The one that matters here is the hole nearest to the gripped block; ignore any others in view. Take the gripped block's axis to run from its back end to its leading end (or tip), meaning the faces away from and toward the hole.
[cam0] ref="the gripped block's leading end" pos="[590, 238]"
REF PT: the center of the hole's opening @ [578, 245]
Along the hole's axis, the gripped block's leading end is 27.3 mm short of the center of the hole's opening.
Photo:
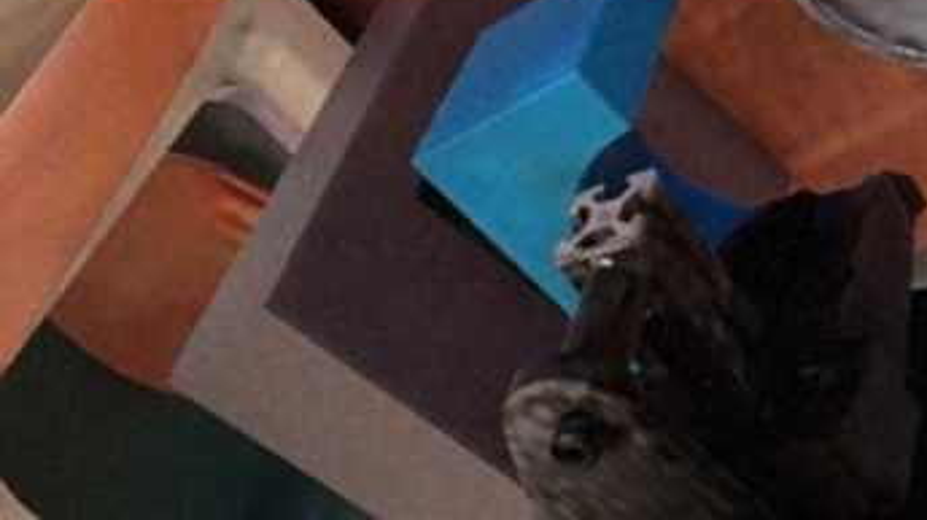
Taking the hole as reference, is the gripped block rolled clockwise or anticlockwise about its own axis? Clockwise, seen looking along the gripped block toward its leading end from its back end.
clockwise
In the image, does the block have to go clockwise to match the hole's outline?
No.
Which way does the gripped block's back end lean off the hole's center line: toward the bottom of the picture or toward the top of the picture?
down
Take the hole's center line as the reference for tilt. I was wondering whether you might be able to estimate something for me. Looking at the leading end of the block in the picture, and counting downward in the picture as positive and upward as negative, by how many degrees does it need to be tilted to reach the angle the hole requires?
+7°
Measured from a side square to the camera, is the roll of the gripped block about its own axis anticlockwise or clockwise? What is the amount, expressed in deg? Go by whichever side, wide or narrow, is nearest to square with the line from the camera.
anticlockwise, 32°
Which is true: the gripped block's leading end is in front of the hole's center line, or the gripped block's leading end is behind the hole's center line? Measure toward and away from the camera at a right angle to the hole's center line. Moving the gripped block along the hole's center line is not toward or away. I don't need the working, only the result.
in front
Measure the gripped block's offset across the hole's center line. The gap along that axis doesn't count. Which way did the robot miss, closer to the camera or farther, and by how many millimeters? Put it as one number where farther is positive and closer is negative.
-33.3 mm
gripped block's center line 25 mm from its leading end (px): [729, 176]
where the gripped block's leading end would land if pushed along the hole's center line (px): [468, 318]
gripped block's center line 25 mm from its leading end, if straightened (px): [719, 154]
